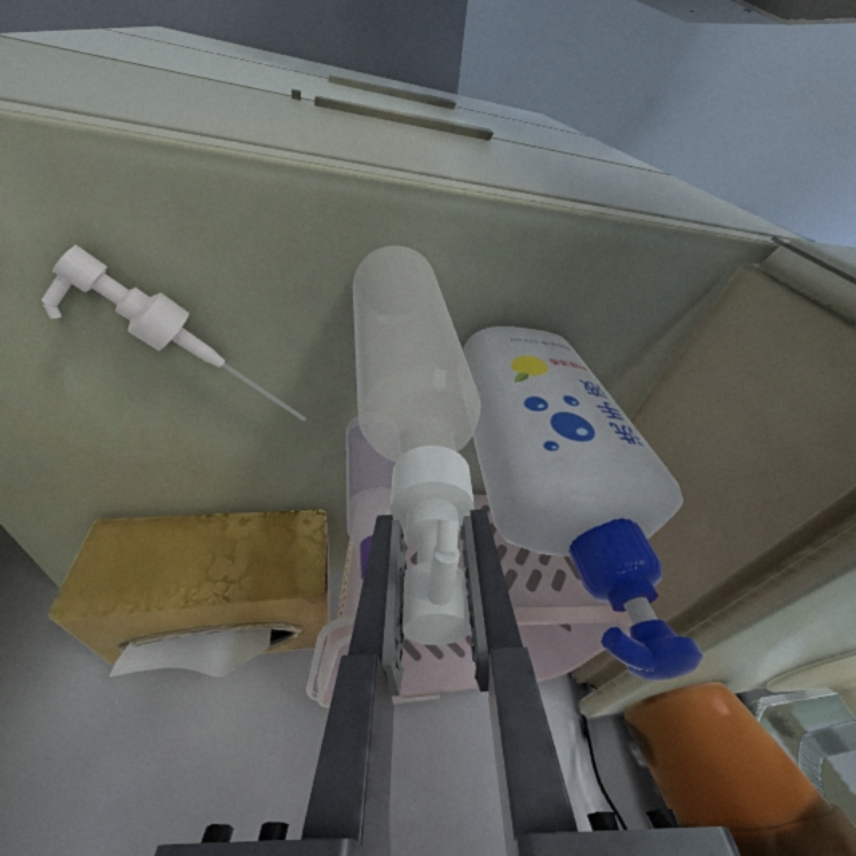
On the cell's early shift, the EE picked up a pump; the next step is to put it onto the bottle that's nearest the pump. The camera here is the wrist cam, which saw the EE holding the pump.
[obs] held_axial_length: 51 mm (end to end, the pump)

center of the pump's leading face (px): (431, 473)
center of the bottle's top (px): (425, 441)
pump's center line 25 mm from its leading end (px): (433, 535)
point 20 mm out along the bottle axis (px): (434, 487)
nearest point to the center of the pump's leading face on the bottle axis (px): (431, 472)
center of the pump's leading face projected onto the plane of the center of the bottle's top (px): (424, 442)

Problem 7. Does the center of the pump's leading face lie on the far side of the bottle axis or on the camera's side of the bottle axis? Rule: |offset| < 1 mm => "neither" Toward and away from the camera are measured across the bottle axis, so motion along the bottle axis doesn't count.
neither

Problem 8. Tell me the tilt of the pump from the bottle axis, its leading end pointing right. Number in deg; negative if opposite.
+6

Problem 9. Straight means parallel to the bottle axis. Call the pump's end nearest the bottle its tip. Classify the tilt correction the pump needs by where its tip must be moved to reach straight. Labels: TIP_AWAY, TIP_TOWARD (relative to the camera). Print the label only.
TIP_TOWARD
